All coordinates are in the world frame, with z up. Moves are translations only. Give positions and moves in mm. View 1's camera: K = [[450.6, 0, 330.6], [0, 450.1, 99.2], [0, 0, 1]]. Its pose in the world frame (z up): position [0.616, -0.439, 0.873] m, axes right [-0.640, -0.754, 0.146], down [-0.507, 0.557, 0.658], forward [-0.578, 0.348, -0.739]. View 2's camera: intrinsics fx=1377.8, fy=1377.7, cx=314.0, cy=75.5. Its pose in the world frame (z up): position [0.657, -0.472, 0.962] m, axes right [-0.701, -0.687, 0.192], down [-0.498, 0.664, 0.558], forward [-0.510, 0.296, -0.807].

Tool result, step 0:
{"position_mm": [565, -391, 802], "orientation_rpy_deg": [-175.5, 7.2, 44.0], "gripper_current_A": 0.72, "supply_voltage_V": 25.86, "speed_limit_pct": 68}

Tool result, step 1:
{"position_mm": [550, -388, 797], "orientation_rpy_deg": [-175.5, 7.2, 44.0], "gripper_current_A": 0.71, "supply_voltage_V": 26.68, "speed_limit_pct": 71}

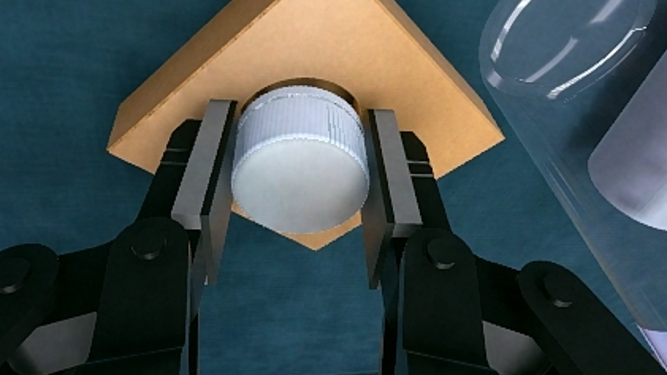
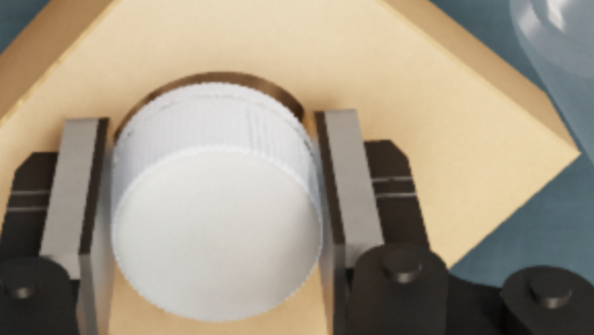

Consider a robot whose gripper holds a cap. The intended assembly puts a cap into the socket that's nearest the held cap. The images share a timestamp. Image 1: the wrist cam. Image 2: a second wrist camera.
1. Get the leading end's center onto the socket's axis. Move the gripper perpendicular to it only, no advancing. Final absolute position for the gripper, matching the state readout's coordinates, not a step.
[548, -387, 797]
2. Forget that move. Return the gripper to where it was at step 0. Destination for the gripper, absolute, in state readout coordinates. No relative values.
[565, -391, 802]
